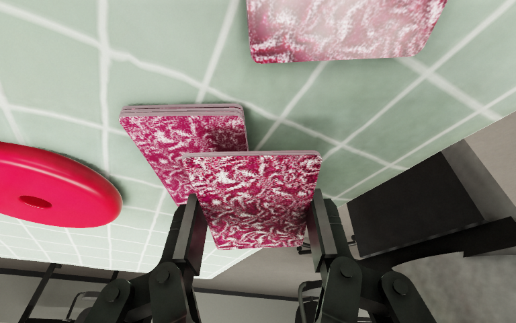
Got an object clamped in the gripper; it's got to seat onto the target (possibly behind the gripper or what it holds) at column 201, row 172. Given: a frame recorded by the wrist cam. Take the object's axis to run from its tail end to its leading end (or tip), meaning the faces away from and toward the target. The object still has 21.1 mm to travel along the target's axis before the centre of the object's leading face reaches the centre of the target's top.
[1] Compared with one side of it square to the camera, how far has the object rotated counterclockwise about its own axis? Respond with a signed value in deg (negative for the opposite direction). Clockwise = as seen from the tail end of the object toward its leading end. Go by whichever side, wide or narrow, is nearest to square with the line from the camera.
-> 3
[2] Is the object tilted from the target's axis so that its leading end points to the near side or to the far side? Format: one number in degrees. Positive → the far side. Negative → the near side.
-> 6
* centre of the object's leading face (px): (255, 207)
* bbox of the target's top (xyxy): [113, 112, 255, 206]
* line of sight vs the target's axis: 56°
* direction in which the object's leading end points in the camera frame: [0.00, -0.72, 0.70]
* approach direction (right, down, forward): [0.02, -0.79, 0.62]
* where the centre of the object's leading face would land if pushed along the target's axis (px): (256, 176)
